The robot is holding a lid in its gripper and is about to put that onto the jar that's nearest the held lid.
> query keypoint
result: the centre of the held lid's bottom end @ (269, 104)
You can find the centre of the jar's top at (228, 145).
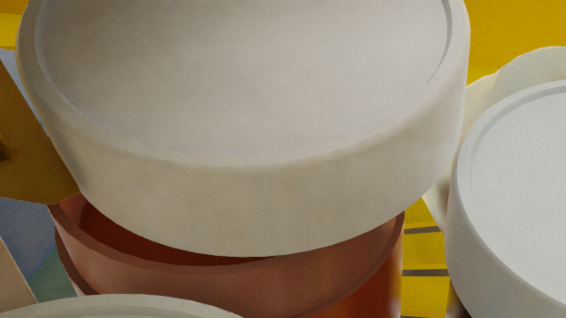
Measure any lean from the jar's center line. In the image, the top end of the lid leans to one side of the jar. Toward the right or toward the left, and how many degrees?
Toward the left, 2°
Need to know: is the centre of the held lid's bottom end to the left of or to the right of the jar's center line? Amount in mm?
Right, 7 mm
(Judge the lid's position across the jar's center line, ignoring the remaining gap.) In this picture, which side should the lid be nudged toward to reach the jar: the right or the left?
It should be nudged toward the left.
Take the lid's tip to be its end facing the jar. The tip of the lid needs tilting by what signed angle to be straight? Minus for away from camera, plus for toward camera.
+4°
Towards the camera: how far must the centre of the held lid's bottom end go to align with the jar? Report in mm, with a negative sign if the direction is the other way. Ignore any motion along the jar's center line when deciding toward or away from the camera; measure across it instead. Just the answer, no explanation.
2
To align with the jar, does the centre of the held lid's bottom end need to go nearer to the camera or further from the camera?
Nearer
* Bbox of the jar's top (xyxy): [38, 49, 399, 275]
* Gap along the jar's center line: 5 mm
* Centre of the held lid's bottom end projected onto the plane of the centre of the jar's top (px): (273, 133)
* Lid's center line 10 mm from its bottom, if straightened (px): (261, 41)
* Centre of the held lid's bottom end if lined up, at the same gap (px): (222, 116)
